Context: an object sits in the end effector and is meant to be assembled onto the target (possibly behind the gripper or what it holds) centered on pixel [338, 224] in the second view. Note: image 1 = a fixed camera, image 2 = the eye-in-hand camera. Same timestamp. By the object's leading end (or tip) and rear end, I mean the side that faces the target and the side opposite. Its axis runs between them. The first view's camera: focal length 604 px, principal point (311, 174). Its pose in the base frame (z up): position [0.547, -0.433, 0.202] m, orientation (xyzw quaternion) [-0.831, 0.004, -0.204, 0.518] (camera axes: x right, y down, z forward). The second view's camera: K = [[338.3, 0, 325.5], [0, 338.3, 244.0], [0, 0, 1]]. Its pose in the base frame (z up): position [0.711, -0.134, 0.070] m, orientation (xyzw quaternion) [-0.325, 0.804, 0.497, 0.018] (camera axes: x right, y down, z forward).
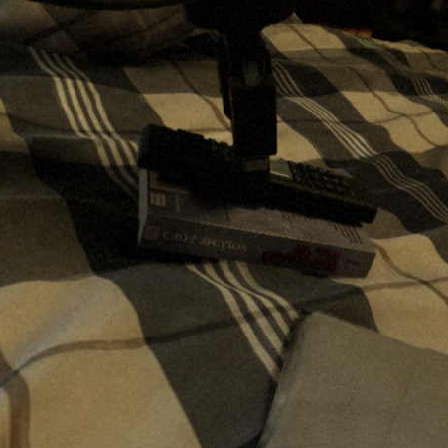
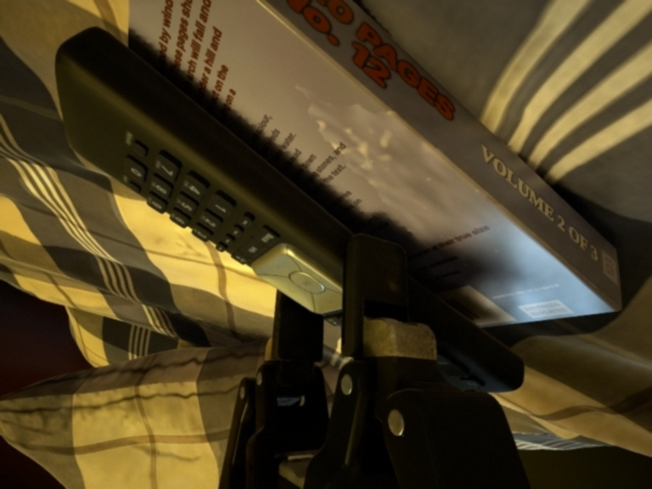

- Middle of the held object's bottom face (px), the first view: (257, 186)
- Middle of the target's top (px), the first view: (258, 196)
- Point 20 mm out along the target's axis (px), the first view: (266, 174)
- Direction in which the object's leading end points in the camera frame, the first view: [-0.36, 0.85, 0.37]
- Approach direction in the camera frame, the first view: [-0.33, 0.86, 0.38]
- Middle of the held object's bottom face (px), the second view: (326, 241)
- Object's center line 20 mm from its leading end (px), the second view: (306, 283)
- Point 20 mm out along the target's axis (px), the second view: (319, 267)
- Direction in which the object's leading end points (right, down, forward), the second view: [0.38, -0.77, 0.52]
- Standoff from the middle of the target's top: 4.8 mm
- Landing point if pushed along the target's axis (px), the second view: (330, 232)
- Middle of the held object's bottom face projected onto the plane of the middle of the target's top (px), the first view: (256, 192)

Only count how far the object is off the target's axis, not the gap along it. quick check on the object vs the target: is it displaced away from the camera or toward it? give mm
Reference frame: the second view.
away from the camera, 7.3 mm

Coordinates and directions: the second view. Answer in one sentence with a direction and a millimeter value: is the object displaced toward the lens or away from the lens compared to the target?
It is displaced 7.3 mm away from the lens.

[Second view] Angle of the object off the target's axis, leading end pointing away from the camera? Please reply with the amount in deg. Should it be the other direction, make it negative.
0.7

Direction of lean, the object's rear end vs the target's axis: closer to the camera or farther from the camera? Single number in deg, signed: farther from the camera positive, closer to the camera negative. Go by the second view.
-0.7

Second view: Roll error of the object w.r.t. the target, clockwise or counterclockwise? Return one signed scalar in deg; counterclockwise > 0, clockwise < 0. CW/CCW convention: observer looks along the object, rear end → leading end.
-2.0

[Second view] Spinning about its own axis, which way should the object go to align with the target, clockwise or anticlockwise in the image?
It should go anticlockwise.
